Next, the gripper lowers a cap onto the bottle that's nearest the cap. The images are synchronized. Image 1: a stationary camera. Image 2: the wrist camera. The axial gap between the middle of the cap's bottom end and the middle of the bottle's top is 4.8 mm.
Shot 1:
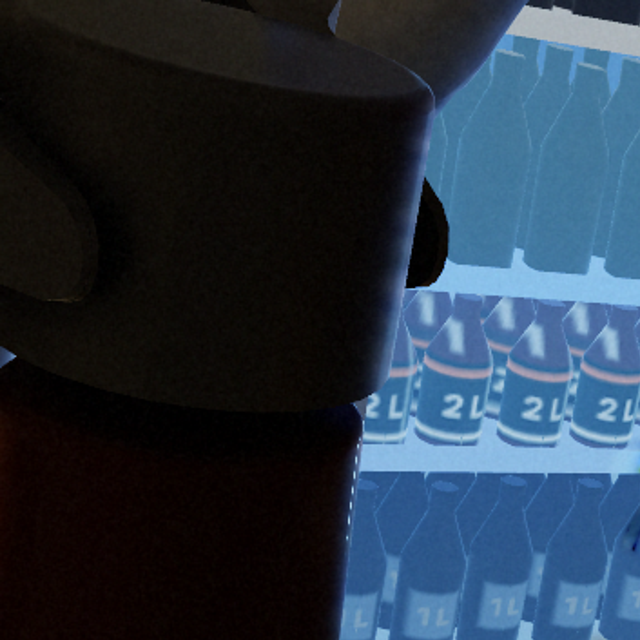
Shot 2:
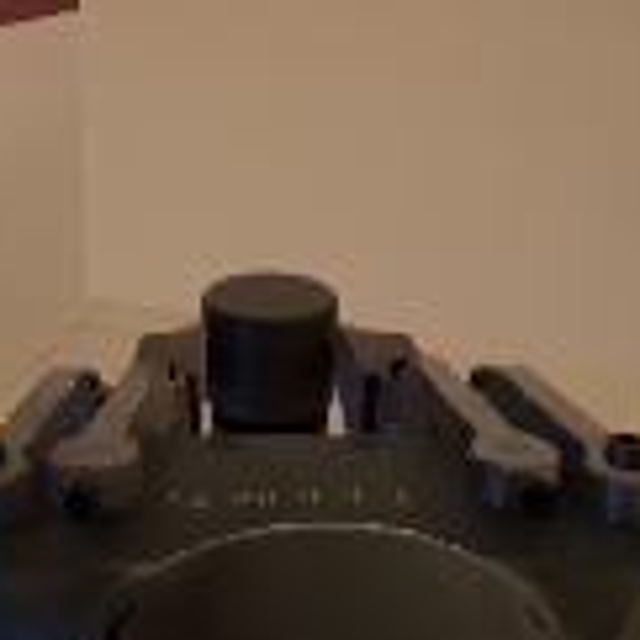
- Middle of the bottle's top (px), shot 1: [186, 394]
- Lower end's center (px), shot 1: [192, 336]
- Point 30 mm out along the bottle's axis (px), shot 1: [222, 22]
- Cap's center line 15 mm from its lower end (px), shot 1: [214, 155]
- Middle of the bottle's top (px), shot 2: [269, 408]
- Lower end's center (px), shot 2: [268, 390]
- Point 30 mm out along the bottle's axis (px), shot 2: [273, 288]
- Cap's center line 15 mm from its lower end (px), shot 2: [269, 330]
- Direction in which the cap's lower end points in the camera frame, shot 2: [0.00, 0.96, 0.26]
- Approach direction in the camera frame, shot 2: [-0.02, 0.96, 0.28]
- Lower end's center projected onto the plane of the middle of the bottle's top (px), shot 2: [268, 409]
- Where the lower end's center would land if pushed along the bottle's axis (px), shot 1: [186, 391]

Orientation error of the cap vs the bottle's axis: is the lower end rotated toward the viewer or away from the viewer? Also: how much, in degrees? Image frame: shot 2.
Toward, 1°
